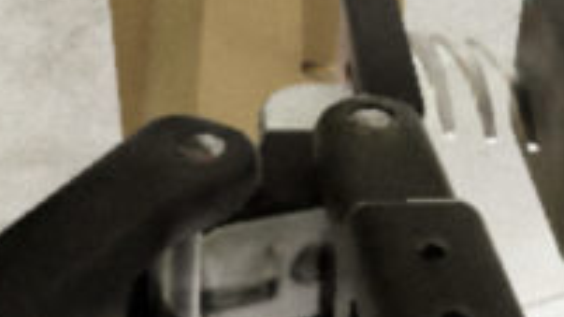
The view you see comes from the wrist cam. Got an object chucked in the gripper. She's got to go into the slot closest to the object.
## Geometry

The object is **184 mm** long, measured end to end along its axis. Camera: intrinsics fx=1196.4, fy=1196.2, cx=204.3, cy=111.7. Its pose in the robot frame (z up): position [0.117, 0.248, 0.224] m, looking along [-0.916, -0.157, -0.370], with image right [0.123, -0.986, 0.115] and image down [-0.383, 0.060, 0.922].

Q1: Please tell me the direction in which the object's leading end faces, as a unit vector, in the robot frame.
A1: [-0.92, -0.14, -0.37]
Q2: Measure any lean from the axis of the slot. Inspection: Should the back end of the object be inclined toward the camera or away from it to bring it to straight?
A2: The back end should be inclined 24° away from the camera.
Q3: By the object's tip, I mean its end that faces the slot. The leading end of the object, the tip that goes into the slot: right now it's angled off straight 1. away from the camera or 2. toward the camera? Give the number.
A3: 1
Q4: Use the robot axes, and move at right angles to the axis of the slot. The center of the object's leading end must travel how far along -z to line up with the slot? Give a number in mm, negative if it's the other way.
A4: 2
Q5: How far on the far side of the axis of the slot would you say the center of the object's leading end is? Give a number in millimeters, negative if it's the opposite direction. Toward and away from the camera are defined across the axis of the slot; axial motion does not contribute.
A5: -2
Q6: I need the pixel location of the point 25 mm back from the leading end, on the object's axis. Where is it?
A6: [331, 75]
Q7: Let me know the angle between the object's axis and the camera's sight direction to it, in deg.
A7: 7
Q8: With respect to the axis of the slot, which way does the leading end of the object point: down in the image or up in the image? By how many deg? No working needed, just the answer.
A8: 0 degrees
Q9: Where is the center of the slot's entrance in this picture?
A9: [321, 71]
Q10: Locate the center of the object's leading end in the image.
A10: [320, 78]
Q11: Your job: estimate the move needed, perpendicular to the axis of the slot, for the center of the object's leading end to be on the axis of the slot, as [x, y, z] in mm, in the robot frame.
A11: [0.3, -1.0, -2.1]
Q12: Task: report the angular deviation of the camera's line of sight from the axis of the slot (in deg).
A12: 31
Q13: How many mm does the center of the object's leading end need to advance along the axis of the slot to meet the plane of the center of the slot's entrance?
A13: 1 mm
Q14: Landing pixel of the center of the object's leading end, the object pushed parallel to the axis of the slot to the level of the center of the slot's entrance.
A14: [318, 79]
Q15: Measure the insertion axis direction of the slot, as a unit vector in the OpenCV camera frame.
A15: [-0.40, 0.14, 0.90]
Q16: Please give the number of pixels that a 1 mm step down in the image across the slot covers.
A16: 3.5
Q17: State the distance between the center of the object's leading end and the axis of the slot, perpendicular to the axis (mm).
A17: 2
